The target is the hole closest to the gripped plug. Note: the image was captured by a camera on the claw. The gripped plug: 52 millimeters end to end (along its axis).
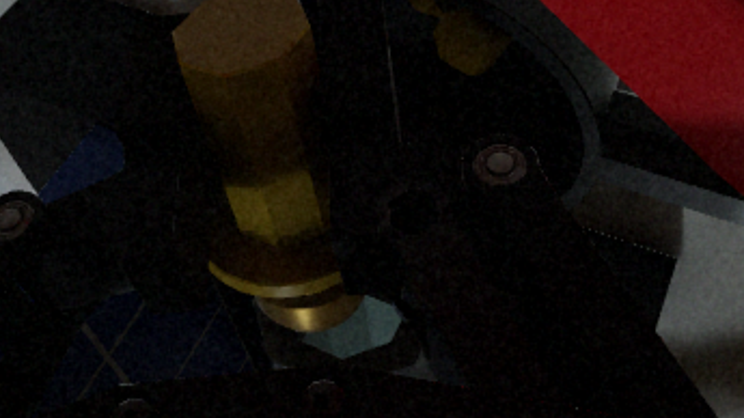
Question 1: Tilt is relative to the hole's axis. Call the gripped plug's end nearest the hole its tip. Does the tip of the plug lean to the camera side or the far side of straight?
It leans to the camera side, by 6°.

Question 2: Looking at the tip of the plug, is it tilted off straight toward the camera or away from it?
Toward

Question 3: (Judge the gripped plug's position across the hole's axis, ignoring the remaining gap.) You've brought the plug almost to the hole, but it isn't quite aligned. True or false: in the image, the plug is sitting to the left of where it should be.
True

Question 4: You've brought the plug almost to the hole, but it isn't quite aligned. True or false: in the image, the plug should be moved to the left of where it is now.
False

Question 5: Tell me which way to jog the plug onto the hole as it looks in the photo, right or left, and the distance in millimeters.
Right, 4.4 millimeters
